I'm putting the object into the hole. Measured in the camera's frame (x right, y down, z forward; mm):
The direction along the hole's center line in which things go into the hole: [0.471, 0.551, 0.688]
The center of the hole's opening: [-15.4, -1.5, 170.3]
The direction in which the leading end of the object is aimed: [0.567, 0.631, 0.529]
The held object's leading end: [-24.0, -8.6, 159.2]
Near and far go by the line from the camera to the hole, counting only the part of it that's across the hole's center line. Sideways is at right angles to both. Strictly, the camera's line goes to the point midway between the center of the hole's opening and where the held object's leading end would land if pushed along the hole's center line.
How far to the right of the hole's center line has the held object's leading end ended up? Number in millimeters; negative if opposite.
-2
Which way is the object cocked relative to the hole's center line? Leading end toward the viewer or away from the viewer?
toward
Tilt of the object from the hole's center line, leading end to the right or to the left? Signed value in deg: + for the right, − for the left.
0
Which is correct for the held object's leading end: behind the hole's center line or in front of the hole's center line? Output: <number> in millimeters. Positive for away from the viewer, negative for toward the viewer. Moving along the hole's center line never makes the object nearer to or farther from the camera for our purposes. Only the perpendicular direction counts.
0
